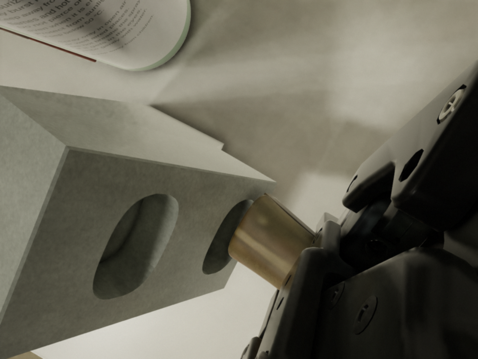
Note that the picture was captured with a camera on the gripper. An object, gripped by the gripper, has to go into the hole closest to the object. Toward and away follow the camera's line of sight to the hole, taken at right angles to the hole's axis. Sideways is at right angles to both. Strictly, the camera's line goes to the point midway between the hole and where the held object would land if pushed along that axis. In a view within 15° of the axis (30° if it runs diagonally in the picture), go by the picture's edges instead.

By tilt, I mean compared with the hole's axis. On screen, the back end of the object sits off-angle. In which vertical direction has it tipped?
Down
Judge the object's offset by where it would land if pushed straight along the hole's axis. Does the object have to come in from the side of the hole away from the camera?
Yes
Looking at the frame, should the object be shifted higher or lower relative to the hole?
Lower
